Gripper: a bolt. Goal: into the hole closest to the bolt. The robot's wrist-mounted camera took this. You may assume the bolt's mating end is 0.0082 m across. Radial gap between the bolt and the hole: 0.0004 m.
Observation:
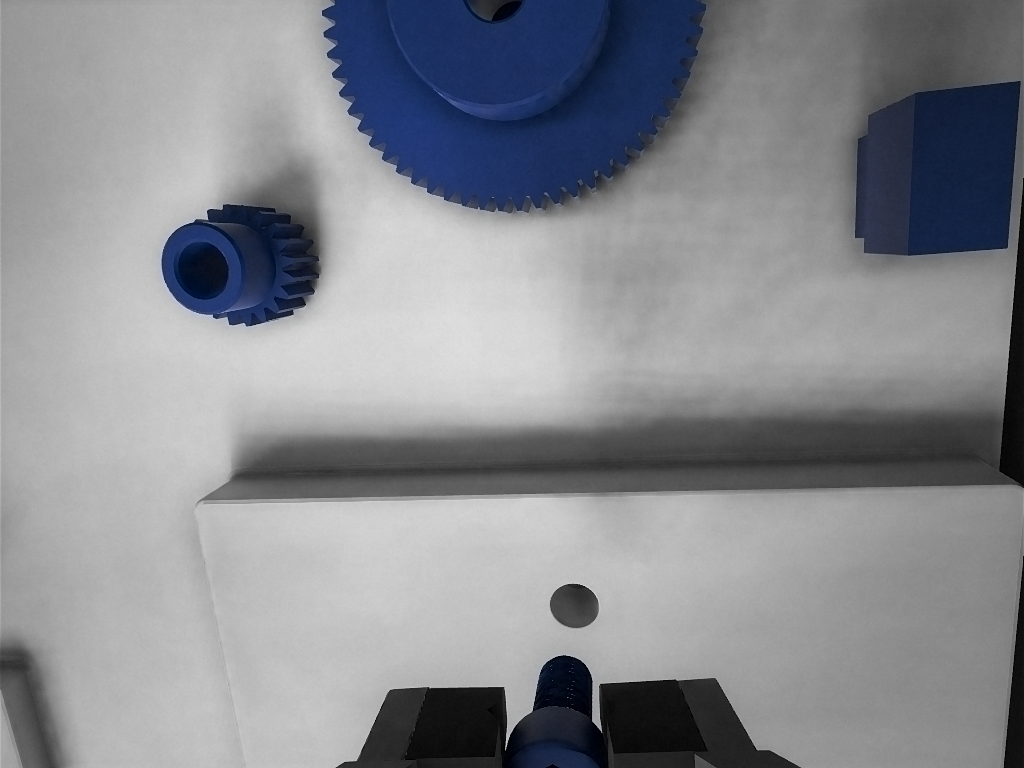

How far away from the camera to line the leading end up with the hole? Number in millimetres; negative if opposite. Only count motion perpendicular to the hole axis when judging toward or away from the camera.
1
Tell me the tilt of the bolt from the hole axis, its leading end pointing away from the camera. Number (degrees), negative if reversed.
12
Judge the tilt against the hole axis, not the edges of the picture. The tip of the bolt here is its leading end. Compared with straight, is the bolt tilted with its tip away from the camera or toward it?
It's tilted with its tip away from the camera.
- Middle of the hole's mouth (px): [574, 606]
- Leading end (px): [565, 680]
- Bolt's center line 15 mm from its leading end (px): [560, 733]
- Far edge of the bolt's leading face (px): [563, 706]
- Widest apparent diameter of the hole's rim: 49 px
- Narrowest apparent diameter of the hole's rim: 43 px
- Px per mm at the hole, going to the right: 5.4
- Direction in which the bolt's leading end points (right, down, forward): [0.13, -0.01, 0.99]
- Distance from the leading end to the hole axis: 1 mm
